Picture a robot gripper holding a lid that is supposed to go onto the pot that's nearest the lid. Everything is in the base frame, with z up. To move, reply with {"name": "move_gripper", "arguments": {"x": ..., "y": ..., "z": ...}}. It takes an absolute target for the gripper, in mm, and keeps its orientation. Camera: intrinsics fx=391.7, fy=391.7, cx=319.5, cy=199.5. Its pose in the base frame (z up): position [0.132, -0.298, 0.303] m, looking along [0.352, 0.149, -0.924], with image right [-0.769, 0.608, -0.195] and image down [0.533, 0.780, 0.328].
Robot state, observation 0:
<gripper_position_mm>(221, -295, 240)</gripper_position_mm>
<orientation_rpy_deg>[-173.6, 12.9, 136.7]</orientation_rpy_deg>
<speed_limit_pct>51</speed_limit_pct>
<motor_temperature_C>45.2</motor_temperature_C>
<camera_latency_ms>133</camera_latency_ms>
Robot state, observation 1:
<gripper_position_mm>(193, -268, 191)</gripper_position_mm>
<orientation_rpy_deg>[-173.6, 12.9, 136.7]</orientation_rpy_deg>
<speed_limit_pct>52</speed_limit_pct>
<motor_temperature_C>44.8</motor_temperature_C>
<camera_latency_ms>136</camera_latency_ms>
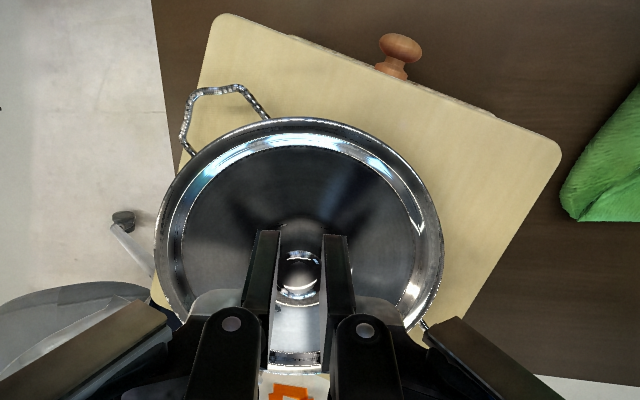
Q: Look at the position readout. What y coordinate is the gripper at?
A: -268

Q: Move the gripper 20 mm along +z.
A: {"name": "move_gripper", "arguments": {"x": 193, "y": -268, "z": 211}}

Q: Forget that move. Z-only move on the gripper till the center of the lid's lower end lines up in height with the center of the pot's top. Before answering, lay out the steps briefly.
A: Now at (193, -268, 191)
Move by (0, 0, -12)
x: 193 + 0 = 193
y: -268 + 0 = -268
z: 191 - 12 = 179
Final answer: {"name": "move_gripper", "arguments": {"x": 193, "y": -268, "z": 179}}

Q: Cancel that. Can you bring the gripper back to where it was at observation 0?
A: {"name": "move_gripper", "arguments": {"x": 221, "y": -295, "z": 240}}
